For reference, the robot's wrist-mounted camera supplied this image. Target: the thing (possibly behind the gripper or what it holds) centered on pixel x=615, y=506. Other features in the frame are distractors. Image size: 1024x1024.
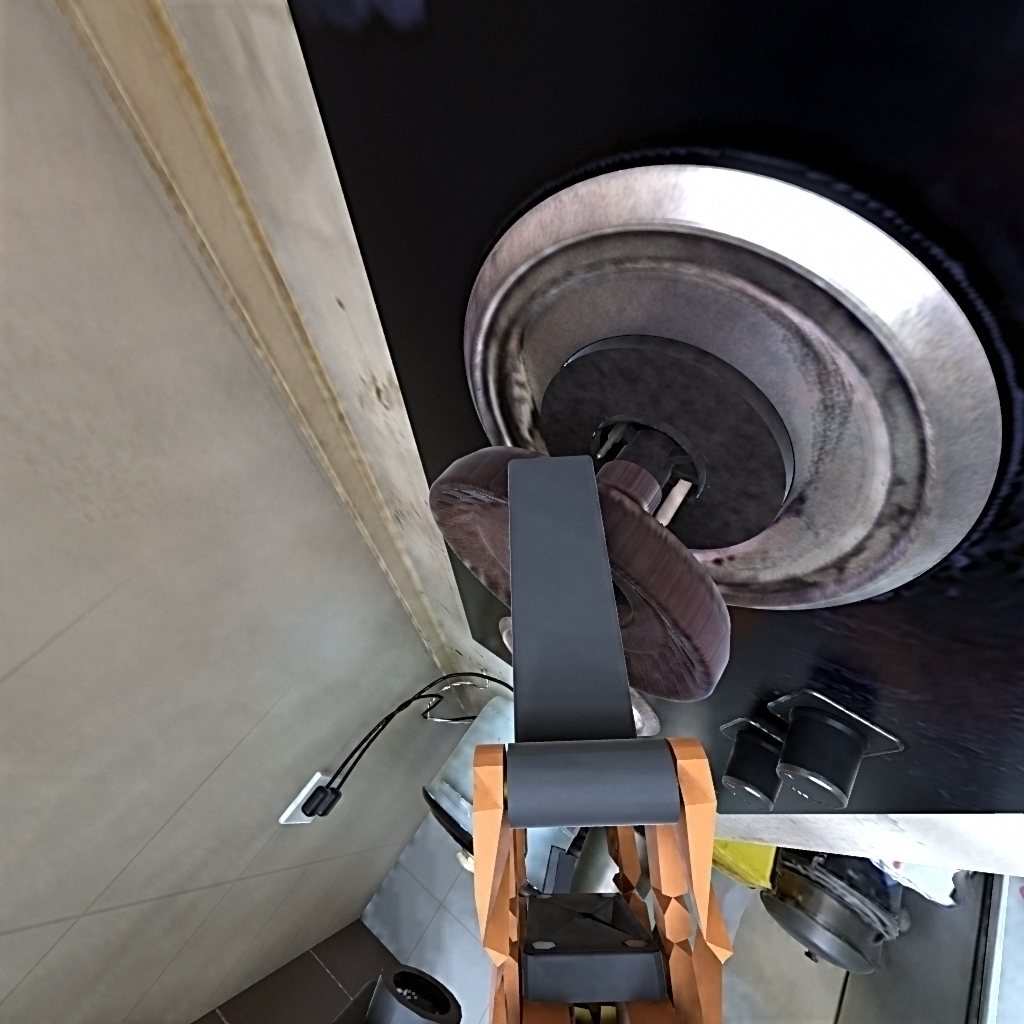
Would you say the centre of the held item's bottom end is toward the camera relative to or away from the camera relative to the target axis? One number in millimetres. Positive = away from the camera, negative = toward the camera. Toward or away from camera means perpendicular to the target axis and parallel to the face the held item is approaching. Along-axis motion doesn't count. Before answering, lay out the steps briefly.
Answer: Leading end at [578, 559], target at [615, 506]
Gap along the axis ≈ 30.1 mm
Pushed straight on, it lands at [615, 506]
Its miss has a component of 0.3 px away from the camera
Scale that way ≈ 1.37 px/mm
Offset = 0.3 / 1.37 = 0.2 mm
Answer: +0.2
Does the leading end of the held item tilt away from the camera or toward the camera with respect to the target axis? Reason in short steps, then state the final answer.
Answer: If it were straight, the held item would be seen about 64° from end-on
It's seen about 68° from end-on
Its tail end leans 68 - 64 = 4° away from the camera, so its leading end points toward the camera
Answer: Toward
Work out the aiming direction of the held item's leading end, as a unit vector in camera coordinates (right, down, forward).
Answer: [0.60, -0.71, 0.37]
